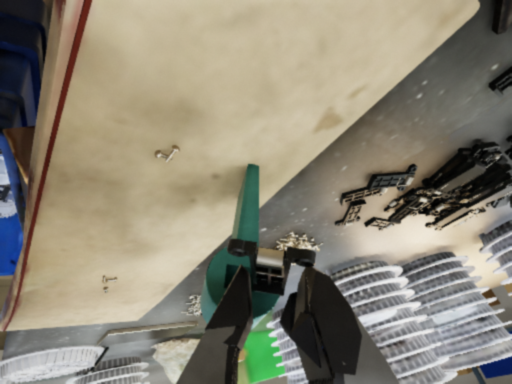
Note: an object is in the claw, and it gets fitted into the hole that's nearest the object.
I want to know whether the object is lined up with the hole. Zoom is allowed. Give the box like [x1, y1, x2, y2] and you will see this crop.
[210, 210, 370, 370]
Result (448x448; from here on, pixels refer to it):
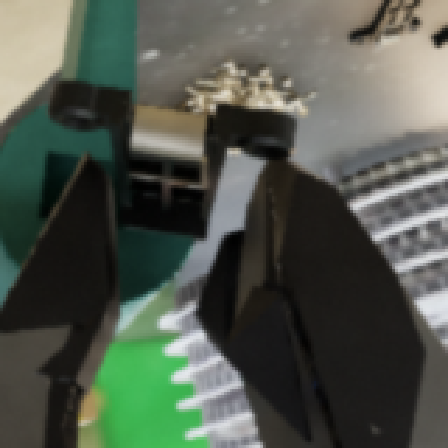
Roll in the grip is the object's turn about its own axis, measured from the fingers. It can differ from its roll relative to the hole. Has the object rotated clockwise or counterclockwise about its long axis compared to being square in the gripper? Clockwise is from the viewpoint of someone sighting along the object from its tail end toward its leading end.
Clockwise
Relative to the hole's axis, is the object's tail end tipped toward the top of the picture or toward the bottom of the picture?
Down
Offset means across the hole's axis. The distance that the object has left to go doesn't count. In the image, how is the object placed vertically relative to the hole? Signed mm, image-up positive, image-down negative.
-6.1 mm
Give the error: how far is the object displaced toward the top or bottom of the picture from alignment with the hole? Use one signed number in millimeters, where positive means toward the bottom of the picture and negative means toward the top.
+6.1 mm
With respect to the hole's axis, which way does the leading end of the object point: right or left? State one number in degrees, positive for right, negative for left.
14
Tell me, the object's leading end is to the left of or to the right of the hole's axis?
Right
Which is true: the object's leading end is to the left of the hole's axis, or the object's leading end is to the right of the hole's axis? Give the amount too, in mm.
10.3 mm right
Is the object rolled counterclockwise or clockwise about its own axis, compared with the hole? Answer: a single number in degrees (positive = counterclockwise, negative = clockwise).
-6
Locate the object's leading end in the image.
(165, 214)
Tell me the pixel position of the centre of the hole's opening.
(98, 191)
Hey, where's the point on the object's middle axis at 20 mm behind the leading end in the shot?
(166, 185)
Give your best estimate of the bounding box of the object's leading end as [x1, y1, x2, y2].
[119, 187, 210, 241]
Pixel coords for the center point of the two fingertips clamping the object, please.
(166, 162)
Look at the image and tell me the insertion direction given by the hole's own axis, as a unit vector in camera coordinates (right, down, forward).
[-0.22, 0.58, 0.78]
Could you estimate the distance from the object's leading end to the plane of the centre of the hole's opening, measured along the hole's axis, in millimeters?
8.2
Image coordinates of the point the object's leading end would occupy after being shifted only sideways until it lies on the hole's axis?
(107, 174)
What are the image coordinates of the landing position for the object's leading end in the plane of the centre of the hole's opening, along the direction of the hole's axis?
(153, 229)
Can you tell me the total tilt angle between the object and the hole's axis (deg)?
16
